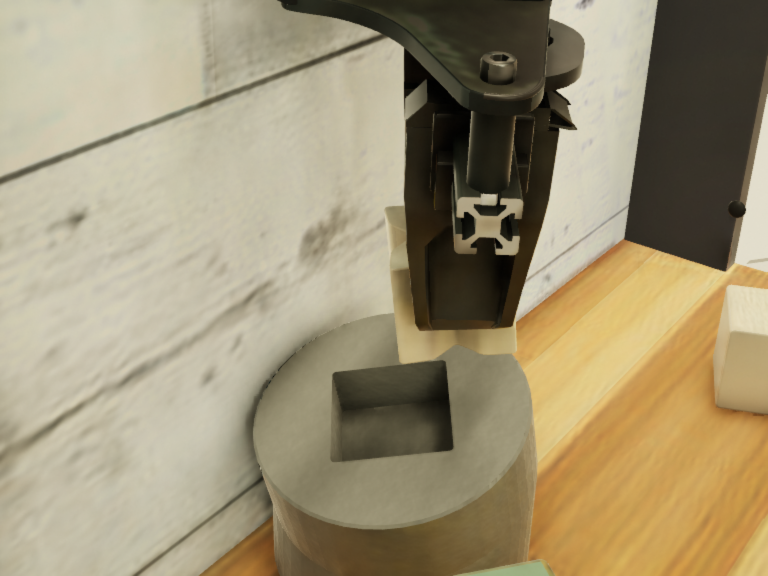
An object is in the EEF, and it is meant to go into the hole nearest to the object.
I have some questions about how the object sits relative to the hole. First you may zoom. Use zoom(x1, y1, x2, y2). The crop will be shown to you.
zoom(240, 110, 670, 540)
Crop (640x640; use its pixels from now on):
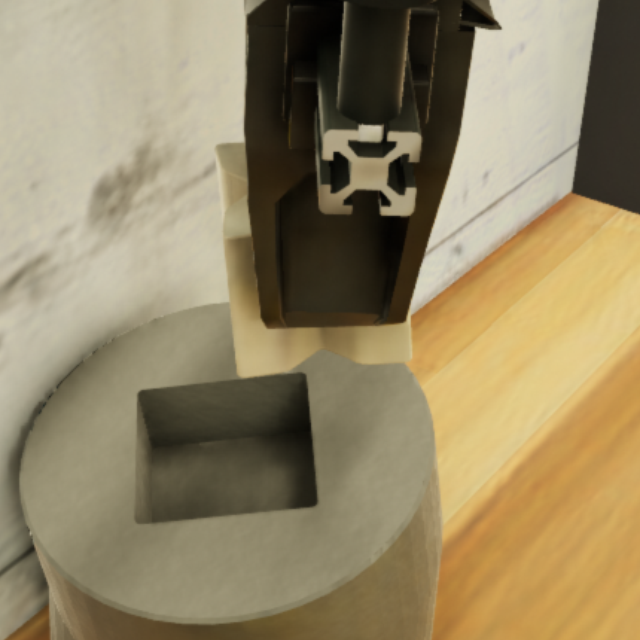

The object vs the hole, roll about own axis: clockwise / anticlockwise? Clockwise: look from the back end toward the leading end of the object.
Anticlockwise

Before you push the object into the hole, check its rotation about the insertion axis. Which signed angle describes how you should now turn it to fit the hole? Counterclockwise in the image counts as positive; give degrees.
-3°

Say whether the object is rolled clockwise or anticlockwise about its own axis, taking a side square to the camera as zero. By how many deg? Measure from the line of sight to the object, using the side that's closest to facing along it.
Anticlockwise, 3°

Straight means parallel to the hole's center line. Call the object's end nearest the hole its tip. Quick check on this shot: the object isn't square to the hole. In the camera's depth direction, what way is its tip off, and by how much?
Toward the camera, 7°

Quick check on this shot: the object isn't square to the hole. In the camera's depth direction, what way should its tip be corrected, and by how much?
Away from the camera, 7°

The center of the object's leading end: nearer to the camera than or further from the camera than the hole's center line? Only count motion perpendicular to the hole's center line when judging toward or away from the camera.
Nearer

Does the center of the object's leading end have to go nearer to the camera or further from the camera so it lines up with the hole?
Further

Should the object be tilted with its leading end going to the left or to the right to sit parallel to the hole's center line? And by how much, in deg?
Right, 4°

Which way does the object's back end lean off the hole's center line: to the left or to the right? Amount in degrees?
Right, 4°
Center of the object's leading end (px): [317, 319]
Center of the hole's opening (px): [223, 445]
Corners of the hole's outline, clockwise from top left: [137, 390], [308, 371], [317, 506], [133, 525]
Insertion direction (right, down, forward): [0.15, 0.72, 0.67]
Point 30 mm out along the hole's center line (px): [194, 312]
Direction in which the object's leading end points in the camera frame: [0.09, 0.81, 0.58]
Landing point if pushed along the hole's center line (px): [335, 438]
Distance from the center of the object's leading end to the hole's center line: 17.7 mm
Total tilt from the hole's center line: 8°
